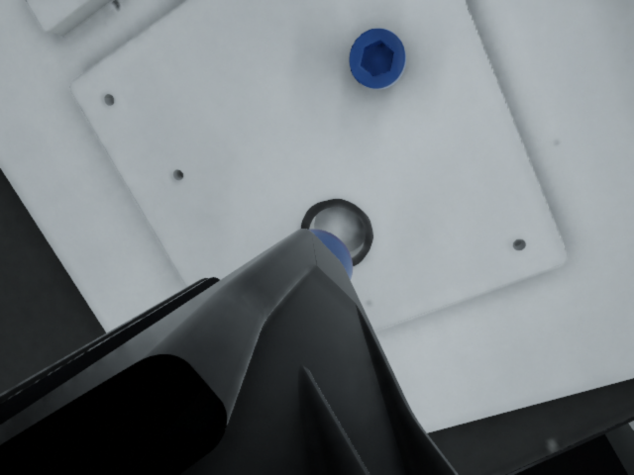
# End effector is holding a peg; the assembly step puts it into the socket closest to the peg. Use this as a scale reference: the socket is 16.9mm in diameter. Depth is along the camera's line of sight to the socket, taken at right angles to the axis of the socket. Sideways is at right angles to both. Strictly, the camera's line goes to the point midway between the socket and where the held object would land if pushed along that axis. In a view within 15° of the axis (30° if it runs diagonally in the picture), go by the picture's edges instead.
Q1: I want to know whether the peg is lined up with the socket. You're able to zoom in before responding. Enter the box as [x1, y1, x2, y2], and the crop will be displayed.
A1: [230, 140, 450, 360]
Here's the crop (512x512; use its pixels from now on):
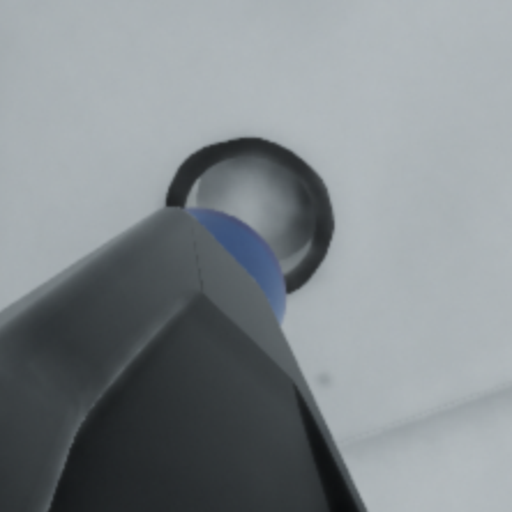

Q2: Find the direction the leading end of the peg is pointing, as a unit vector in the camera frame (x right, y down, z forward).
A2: [0.22, -0.23, 0.95]

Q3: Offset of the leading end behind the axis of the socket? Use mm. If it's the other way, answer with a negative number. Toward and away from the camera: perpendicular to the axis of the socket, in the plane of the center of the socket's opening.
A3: -5.6

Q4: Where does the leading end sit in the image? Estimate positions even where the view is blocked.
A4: (200, 291)

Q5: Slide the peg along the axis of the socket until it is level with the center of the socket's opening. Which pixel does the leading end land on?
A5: (263, 181)

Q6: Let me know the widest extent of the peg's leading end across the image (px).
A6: 175 px

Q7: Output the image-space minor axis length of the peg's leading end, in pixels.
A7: 162 px

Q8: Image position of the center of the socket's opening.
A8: (248, 221)

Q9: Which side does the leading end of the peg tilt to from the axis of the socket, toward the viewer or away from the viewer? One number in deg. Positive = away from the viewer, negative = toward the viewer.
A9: 3

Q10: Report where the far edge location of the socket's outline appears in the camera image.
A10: (218, 274)
